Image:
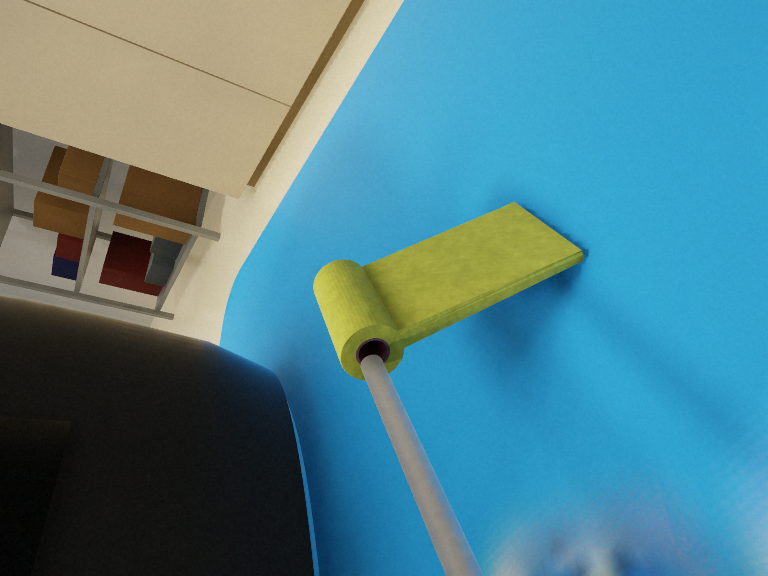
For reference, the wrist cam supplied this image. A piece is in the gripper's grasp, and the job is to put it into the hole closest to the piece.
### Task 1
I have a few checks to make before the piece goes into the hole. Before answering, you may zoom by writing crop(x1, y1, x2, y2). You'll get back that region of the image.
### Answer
crop(320, 330, 440, 450)
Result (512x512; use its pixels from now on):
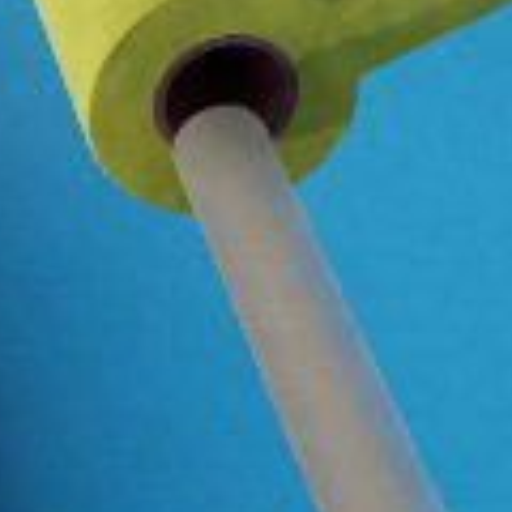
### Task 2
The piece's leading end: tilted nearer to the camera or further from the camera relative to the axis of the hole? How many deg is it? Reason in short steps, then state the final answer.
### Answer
If it were straight, the piece would be seen about 38° from end-on
It's seen about 39° from end-on
Its back end leans 39 - 38 = 1° further from the camera, so its leading end points nearer to the camera
So: nearer, 1 deg
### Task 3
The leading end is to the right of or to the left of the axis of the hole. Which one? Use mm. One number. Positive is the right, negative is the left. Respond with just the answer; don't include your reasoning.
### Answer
-1.6
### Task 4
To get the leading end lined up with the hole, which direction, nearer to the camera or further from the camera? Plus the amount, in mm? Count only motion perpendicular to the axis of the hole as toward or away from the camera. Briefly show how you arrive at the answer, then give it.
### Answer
Leading end at (217, 141), hole at (226, 99)
Gap along the axis ≈ 1.4 mm
Pushed straight in, it lands at (212, 129)
Its miss has a component of 21.1 px further from the camera
Scale that way ≈ 12.83 px/mm
Offset = 21.1 / 12.83 = 1.6 mm
So: nearer, 1.6 mm
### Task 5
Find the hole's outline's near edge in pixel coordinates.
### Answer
(204, 51)
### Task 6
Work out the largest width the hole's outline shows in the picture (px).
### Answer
128 px
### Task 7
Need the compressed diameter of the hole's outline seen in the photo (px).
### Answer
104 px
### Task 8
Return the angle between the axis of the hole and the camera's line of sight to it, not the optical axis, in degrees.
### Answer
38 deg
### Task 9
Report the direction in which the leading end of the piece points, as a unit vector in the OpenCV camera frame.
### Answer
[-0.27, -0.47, 0.84]
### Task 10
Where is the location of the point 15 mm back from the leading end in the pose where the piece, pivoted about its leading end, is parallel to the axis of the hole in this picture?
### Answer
(286, 292)
